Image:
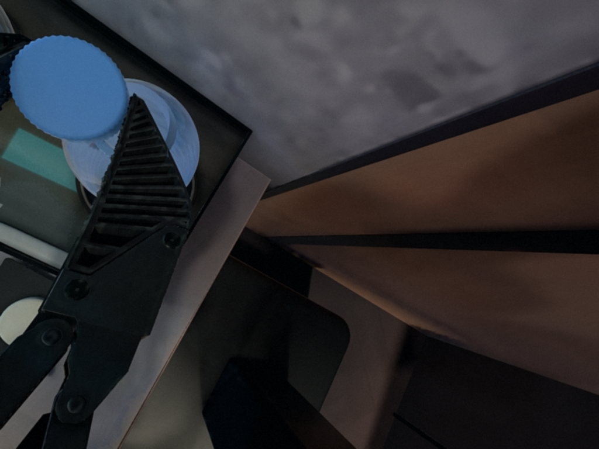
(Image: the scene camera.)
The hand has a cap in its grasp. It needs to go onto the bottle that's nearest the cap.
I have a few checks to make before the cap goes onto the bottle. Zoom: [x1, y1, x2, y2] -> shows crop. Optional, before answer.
[0, 0, 240, 240]
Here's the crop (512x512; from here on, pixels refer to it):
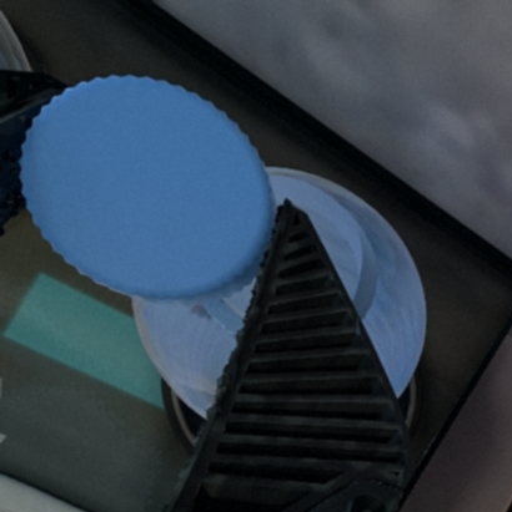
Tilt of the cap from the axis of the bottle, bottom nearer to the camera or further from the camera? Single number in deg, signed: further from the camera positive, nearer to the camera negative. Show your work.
Bottom at (170, 208)
10 mm back along its center line: (157, 195)
If it were straight, that would be at (158, 182)
The difference has a component of 12.3 px nearer to the camera
At about 7.17 px/mm, that's 12.3 / 7.17 = 1.7 mm
Its top leans asin(1.7 / 10) = 10° that way, so its bottom points further from the camera
Final answer: 10
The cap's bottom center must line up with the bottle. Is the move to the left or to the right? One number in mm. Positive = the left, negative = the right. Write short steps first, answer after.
Bottom at (170, 208), bottle at (285, 247)
Gap along the axis ≈ 6.3 mm
Pushed straight on, it lands at (177, 222)
Its miss has a component of 98.5 px to the left
Scale that way ≈ 6.59 px/mm
Offset = 98.5 / 6.59 = 14.9 mm
Final answer: -14.9
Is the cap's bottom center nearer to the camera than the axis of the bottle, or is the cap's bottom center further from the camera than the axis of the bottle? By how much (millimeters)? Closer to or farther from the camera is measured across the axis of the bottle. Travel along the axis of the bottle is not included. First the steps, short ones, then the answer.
Bottom at (170, 208), bottle at (285, 247)
Gap along the axis ≈ 6.3 mm
Pushed straight on, it lands at (177, 222)
Its miss has a component of 35.9 px further from the camera
Scale that way ≈ 6.08 px/mm
Offset = 35.9 / 6.08 = 5.9 mm
Final answer: further, 5.9 mm
